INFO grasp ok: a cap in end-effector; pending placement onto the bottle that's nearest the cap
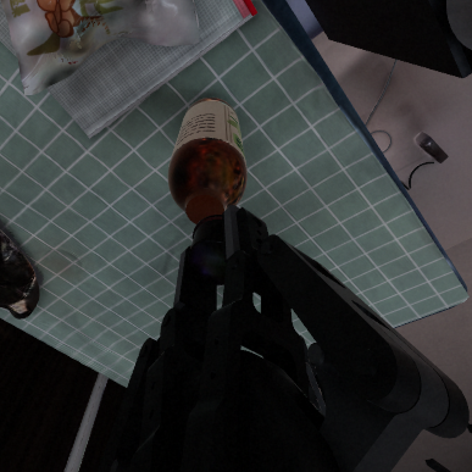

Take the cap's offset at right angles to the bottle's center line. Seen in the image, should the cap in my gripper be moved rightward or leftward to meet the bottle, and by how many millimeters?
Leftward, 10.6 mm

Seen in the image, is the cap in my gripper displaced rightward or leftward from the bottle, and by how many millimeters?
Rightward, 10.6 mm

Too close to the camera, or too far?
Too close.

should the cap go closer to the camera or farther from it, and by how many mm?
farther from the camera, 2.7 mm

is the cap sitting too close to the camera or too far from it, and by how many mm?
too close to the camera, 2.7 mm

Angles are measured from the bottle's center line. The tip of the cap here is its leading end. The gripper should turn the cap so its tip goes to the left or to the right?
So the tip goes to the left.

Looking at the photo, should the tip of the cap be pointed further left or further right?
It should be pointed further left.

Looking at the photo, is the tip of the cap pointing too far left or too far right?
It's pointing too far right.

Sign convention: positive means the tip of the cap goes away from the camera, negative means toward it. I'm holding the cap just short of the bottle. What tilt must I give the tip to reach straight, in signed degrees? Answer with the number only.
-6

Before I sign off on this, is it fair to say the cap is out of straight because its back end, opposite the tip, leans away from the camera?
No
